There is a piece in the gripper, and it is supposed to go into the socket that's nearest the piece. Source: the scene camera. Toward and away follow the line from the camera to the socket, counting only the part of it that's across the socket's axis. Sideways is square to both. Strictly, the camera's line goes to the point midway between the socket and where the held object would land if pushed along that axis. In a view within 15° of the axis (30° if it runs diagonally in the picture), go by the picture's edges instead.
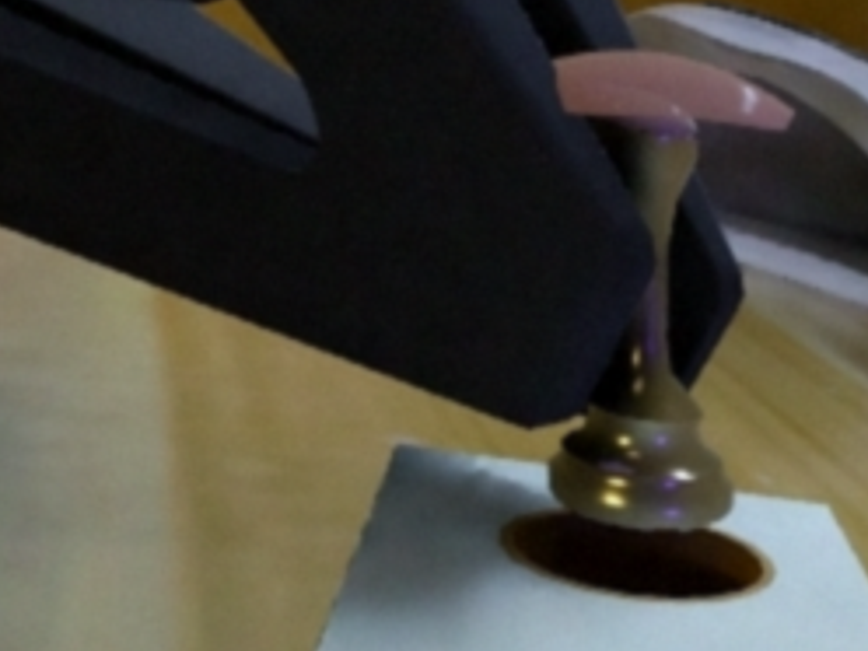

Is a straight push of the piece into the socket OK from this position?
No. Swing the piece's rear end 2.6 deg right and 2.4 deg away from the camera, pivoting on its lower end. Then slide it straight in.
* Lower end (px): [643, 499]
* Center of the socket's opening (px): [645, 552]
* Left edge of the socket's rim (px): [513, 534]
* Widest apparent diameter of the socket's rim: 251 px
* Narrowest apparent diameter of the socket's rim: 81 px
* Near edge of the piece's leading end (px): [642, 531]
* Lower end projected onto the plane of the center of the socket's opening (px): [640, 552]
